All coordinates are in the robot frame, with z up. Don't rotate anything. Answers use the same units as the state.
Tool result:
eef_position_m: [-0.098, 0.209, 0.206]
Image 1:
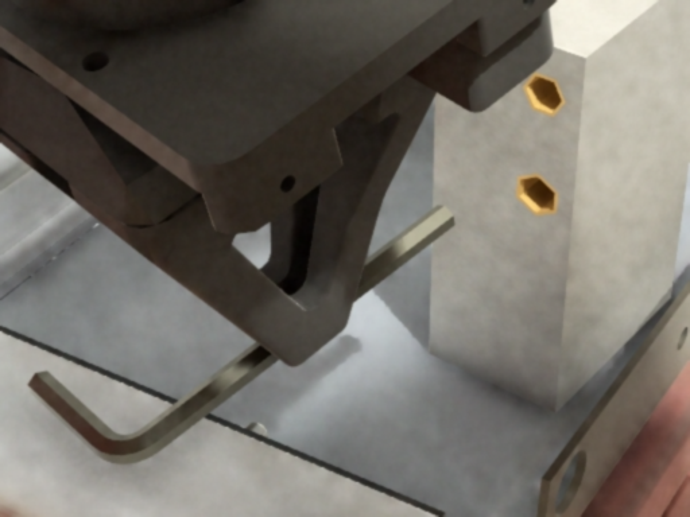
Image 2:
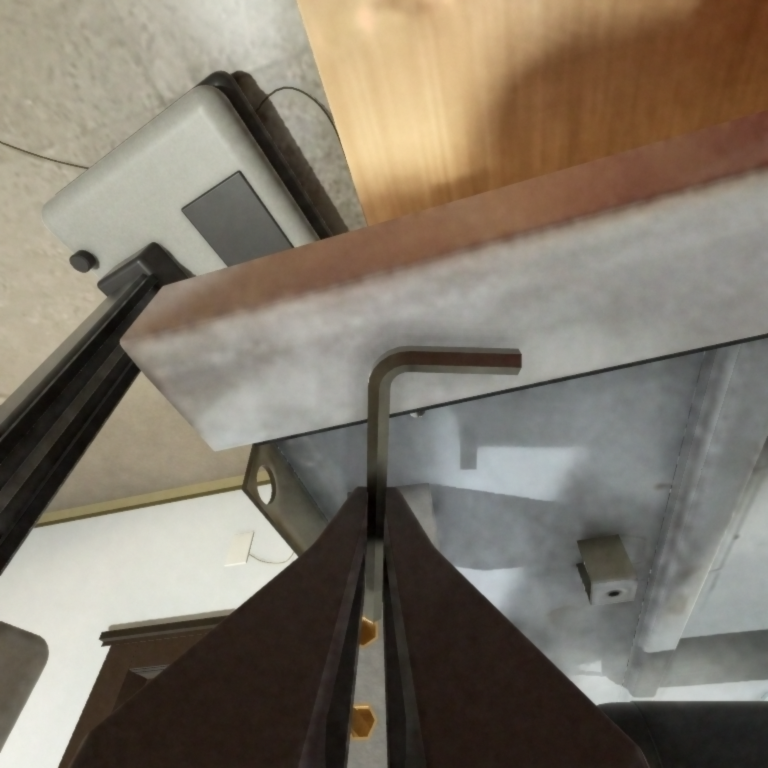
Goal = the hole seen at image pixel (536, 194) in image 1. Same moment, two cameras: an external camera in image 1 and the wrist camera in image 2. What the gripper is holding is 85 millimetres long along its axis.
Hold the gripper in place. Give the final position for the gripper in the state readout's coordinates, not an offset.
[-0.098, 0.209, 0.206]
